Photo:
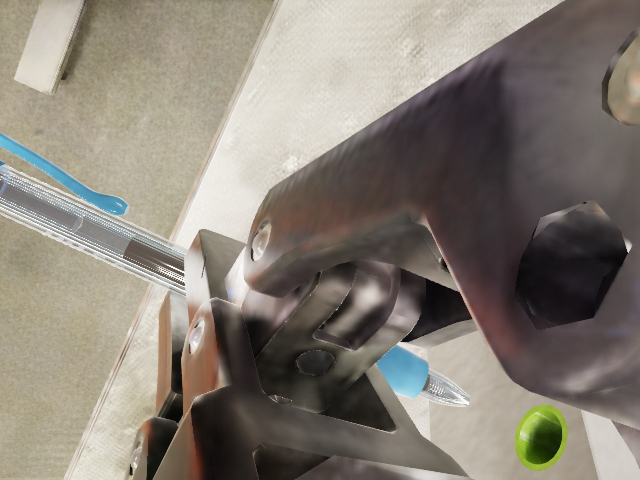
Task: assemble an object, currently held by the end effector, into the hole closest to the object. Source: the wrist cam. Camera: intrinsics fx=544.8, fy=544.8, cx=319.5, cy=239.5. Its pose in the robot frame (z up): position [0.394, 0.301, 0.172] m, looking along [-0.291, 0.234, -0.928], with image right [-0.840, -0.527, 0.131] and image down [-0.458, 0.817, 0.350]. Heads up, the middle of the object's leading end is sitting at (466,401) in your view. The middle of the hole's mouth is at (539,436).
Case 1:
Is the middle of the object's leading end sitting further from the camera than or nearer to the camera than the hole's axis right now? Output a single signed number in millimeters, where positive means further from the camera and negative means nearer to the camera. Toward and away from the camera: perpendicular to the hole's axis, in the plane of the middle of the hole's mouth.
2

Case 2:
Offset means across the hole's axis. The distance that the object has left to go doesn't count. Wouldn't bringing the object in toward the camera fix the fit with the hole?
Yes

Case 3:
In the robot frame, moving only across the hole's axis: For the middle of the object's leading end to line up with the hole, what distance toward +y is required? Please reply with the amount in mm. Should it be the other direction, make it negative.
-1

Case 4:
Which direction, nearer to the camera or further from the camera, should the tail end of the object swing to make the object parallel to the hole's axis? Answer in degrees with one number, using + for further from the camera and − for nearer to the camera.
-9

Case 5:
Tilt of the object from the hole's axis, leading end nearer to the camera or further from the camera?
nearer

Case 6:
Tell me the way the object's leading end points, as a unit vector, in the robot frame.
[-0.99, -0.08, 0.13]

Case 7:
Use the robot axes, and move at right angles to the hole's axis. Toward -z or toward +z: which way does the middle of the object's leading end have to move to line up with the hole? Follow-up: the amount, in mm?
+z, 2 mm

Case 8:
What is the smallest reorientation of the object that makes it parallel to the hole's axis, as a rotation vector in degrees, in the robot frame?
[0, -7, -4]

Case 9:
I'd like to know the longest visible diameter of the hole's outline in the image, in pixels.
55 px

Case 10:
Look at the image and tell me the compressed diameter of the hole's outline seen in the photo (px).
42 px

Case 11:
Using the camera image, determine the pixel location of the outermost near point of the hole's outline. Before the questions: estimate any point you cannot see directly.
(559,446)

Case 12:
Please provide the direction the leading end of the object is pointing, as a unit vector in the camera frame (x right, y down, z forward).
[0.89, 0.43, 0.15]

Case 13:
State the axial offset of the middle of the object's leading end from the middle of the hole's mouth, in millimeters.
22 mm

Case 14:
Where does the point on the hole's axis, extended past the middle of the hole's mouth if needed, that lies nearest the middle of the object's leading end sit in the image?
(471,403)

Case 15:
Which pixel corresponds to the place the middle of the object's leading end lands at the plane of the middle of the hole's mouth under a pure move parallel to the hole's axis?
(534,434)

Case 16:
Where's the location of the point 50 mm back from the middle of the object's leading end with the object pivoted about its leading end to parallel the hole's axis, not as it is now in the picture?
(284,312)
